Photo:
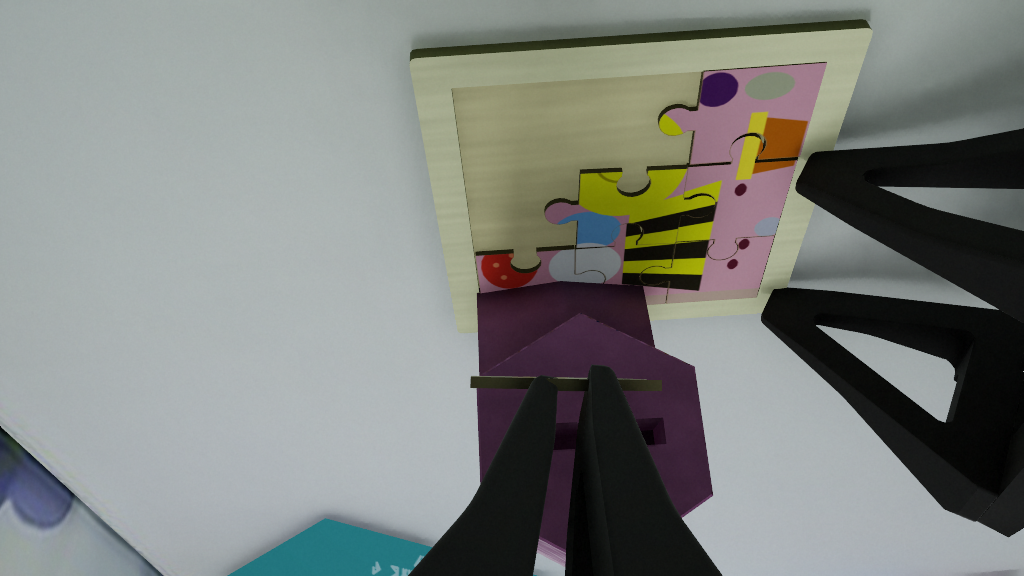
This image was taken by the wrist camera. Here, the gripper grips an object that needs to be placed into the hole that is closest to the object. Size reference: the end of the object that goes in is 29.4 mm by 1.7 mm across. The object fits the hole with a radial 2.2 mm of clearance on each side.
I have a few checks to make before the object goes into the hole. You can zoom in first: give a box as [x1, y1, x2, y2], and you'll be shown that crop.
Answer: [310, 0, 780, 470]
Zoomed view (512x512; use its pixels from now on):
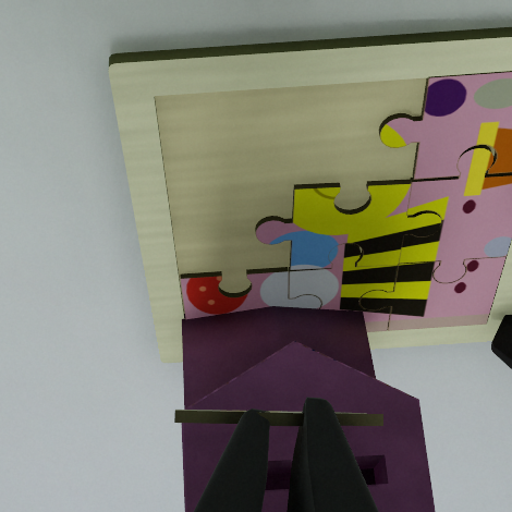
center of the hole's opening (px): (307, 473)
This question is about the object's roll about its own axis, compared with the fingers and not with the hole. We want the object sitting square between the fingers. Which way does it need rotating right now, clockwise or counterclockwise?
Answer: It needs rotating clockwise, by 7°.
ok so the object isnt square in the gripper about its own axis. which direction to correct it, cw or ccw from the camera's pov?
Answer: cw
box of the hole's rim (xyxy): [226, 454, 388, 492]
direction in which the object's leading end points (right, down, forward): [-0.04, 0.10, 0.99]
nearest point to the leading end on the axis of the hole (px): (322, 442)
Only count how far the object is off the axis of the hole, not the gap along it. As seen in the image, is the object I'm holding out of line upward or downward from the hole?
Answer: upward
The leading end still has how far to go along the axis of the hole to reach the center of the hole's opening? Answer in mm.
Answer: Can't tell exactly when looking along the axis: roughly 25 to 45 mm. A side view would settle it.
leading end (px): (255, 415)
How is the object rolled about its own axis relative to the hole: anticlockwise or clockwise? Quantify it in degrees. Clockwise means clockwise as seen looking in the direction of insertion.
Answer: 4° clockwise
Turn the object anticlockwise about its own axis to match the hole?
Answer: yes
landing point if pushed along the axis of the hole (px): (249, 449)
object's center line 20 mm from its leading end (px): (265, 416)
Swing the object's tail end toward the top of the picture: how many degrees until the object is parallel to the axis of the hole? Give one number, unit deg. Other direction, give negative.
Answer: 16
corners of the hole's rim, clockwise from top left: (226, 463), (384, 454), (388, 483), (227, 492)
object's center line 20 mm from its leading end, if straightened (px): (261, 382)
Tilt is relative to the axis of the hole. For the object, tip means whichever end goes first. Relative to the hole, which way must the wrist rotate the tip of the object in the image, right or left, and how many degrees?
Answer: Right, 2 degrees
